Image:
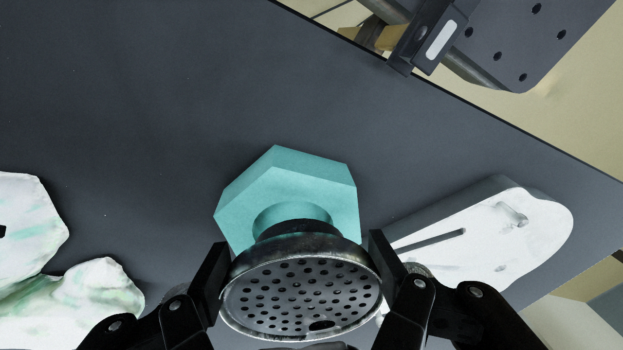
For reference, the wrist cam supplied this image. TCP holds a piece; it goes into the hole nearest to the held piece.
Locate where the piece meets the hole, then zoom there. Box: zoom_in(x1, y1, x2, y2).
zoom_in(200, 100, 410, 310)
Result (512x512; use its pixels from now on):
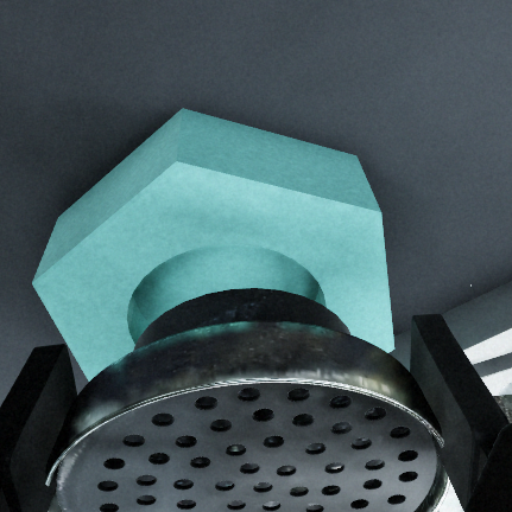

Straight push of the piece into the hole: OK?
No. Move the piece 4.4 mm left and 14.6 mm farther from the camera. Then slide it straight in.

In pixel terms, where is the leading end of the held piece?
(245, 367)

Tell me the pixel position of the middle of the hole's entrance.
(228, 320)

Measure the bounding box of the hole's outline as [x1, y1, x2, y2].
[127, 244, 326, 383]

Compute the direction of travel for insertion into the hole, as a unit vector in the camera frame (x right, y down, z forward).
[-0.09, -0.54, 0.84]

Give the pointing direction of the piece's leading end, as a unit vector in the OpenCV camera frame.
[-0.09, -0.56, 0.83]

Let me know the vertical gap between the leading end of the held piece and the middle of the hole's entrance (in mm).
31.7

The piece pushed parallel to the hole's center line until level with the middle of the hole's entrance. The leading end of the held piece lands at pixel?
(240, 287)
